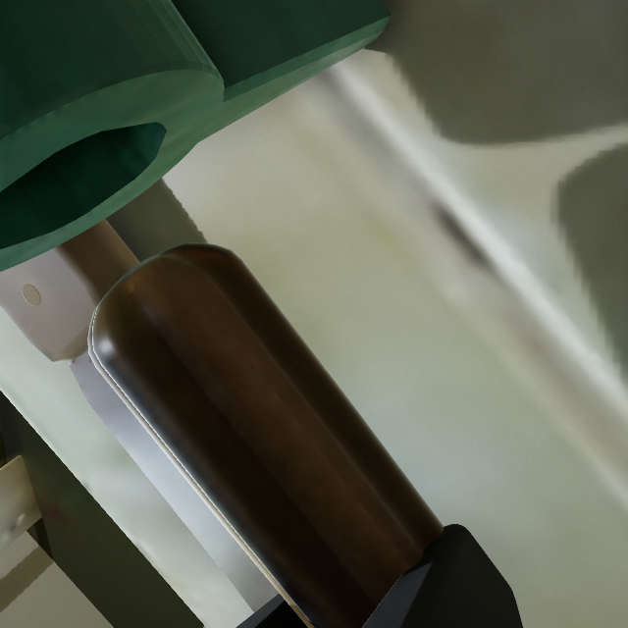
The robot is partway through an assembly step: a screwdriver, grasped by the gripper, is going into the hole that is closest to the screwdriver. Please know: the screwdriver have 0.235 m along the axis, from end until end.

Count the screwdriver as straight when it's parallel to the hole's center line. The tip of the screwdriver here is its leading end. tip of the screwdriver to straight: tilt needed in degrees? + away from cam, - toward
+4°
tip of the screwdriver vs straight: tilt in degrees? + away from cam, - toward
-4°
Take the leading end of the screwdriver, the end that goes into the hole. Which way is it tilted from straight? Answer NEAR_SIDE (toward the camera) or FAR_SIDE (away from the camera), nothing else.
NEAR_SIDE
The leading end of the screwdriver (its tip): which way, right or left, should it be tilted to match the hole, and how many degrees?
Right, 4°
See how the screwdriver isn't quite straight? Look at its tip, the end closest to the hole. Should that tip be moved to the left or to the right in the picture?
Right
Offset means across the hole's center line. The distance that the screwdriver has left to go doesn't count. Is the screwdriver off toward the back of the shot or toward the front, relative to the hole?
Toward the back
